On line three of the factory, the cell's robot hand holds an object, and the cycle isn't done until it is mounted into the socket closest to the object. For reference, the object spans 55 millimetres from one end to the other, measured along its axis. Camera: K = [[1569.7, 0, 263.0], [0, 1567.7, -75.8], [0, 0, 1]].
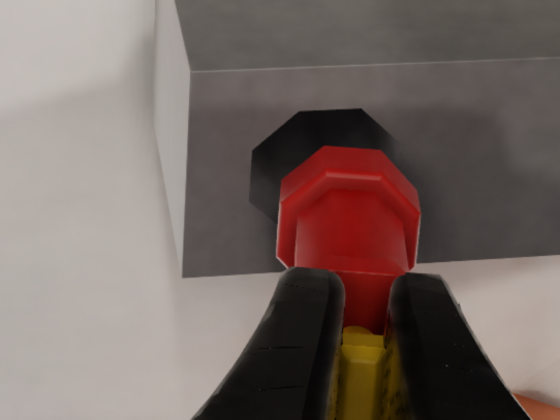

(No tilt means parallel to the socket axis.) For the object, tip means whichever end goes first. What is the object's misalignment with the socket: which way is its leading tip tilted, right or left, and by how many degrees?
Right, 6.2 degrees
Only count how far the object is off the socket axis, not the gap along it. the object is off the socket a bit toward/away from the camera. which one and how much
away, 2.6 mm
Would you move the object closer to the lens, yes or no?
Yes
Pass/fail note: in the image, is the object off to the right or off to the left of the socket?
Off to the right
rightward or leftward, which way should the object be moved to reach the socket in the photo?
leftward
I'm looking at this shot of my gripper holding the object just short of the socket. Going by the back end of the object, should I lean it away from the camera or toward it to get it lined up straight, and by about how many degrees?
Away from the camera, 17.1°
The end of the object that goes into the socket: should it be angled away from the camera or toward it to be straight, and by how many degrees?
Toward the camera, 17.1°
